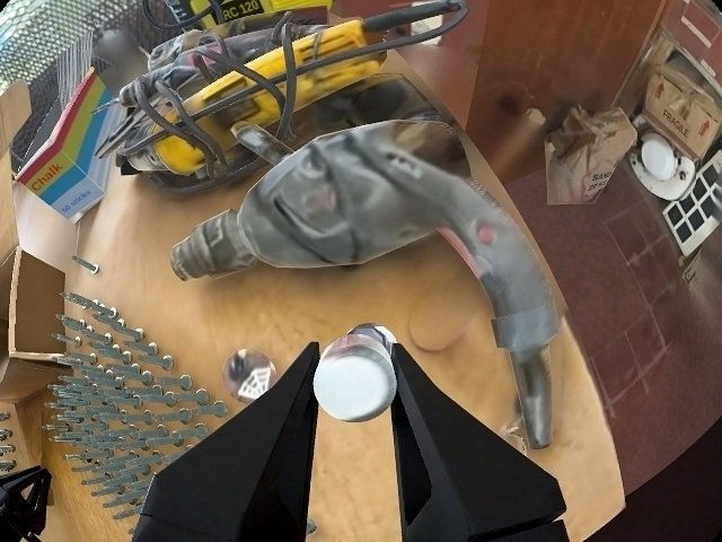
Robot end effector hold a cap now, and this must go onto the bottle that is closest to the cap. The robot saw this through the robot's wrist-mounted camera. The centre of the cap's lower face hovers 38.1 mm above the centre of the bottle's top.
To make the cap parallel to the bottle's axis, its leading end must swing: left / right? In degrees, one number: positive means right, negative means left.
6
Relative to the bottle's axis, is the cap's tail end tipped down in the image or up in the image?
down
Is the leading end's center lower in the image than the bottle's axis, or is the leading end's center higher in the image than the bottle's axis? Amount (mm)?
13.9 mm lower
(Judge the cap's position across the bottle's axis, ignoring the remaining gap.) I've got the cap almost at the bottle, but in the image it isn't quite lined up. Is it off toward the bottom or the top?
bottom
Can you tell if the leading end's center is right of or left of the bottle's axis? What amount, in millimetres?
0.4 mm left
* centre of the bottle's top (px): (365,345)
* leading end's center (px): (355,369)
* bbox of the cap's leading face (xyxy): [319, 333, 392, 402]
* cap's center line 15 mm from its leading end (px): (355,382)
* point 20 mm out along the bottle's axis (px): (361,339)
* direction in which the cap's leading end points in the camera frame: [0.00, 0.03, 1.00]
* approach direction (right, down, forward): [0.10, 0.36, 0.93]
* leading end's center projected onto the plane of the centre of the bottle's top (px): (364,373)
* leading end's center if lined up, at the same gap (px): (356,332)
